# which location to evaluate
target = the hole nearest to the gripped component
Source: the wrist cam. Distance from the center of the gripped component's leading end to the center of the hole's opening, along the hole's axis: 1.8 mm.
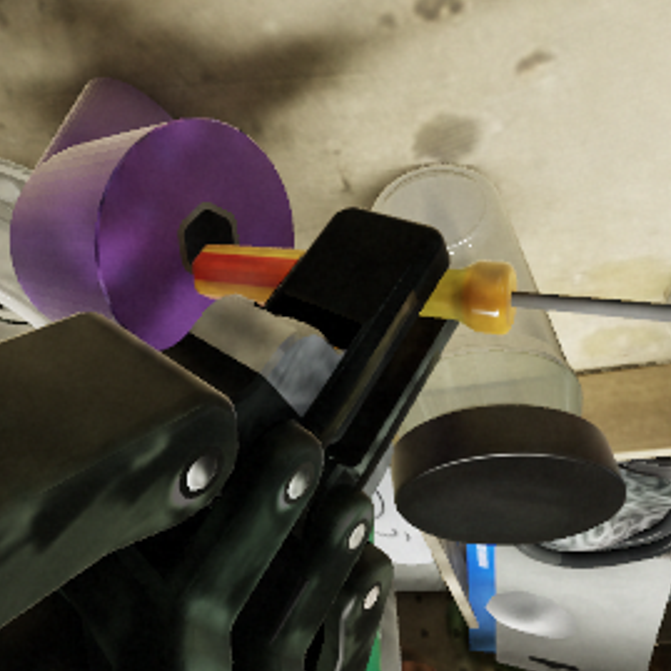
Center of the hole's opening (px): (210, 241)
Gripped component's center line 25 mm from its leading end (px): (308, 280)
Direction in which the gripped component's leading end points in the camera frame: [-0.81, -0.04, 0.58]
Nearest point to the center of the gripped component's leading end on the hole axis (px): (215, 241)
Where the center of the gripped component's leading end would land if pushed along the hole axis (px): (201, 270)
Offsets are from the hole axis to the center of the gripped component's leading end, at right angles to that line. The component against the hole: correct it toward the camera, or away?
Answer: away
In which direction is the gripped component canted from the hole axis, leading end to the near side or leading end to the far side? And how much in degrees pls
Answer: 14 degrees to the near side
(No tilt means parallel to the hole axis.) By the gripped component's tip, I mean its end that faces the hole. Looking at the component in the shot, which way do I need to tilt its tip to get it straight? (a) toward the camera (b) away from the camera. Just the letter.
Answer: b
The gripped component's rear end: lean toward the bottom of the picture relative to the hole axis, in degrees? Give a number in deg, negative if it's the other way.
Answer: 0
